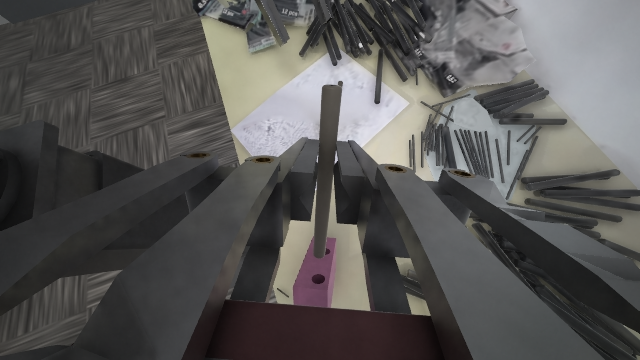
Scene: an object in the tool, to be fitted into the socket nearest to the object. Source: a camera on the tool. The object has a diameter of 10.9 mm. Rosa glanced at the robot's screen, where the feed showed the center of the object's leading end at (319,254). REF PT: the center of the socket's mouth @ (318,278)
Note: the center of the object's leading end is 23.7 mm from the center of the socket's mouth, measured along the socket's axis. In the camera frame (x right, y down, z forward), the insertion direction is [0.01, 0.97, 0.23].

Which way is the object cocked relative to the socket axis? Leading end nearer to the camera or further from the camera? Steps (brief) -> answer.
If it were straight, the object would be seen about 56° from end-on
It's seen about 37° from end-on
Its back end leans 56 - 37 = 19° nearer to the camera, so its leading end points further from the camera
Answer: further
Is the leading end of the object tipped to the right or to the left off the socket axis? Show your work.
Leading end at (319,254)
50 mm back along its center line: (322,212)
If it were straight, that would be at (318,202)
The difference has a component of 3.5 px to the right
At about 1.24 px/mm, that's 3.5 / 1.24 = 2.8 mm
Its back end leans asin(2.8 / 50) = 3° that way, so its leading end points to the left
Answer: left
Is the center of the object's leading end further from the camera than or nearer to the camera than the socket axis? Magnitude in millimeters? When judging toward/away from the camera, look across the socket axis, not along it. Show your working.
Leading end at (319,254), socket at (318,278)
Gap along the axis ≈ 23.7 mm
Pushed straight in, it lands at (319,276)
Its miss has a component of 2.0 px further from the camera
Scale that way ≈ 0.78 px/mm
Offset = 2.0 / 0.78 = 2.6 mm
Answer: further, 2.6 mm
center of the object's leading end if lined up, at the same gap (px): (318,256)
